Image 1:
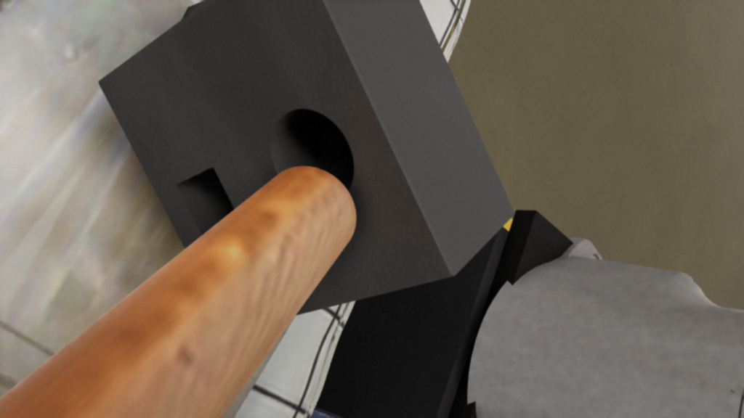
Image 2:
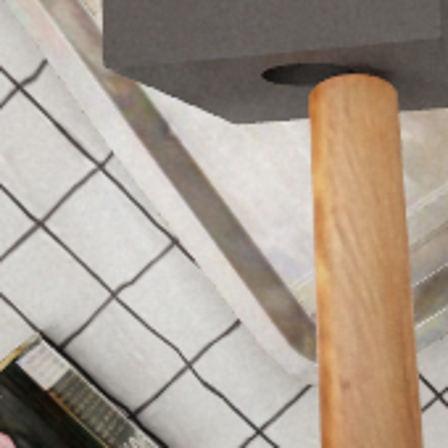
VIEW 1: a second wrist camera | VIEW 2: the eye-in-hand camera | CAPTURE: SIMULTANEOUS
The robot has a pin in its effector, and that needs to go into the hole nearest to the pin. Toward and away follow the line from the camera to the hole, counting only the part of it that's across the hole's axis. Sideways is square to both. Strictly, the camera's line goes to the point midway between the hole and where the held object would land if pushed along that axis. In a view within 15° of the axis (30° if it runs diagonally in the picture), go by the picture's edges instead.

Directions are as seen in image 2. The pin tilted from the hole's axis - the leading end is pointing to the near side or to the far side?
Far side
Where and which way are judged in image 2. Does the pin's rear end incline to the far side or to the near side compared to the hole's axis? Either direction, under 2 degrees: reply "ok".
Near side
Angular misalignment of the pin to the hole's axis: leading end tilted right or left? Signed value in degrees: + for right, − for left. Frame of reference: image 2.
0
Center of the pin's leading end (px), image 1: (310, 211)
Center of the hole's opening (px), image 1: (310, 158)
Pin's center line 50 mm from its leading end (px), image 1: (231, 294)
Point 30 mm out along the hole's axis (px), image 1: (236, 198)
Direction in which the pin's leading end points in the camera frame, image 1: [0.24, -0.33, 0.91]
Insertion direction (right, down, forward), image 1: [0.52, -0.36, 0.78]
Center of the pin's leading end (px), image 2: (353, 95)
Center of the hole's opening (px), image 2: (308, 75)
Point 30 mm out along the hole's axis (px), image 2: (313, 176)
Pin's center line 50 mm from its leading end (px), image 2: (362, 257)
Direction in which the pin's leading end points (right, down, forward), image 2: [-0.07, -0.93, 0.35]
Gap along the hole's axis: 6.6 mm
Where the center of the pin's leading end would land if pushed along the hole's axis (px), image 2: (352, 73)
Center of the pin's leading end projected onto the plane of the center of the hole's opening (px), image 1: (324, 203)
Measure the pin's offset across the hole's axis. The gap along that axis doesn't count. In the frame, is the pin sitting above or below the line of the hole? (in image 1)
Below
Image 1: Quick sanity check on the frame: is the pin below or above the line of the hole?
Below
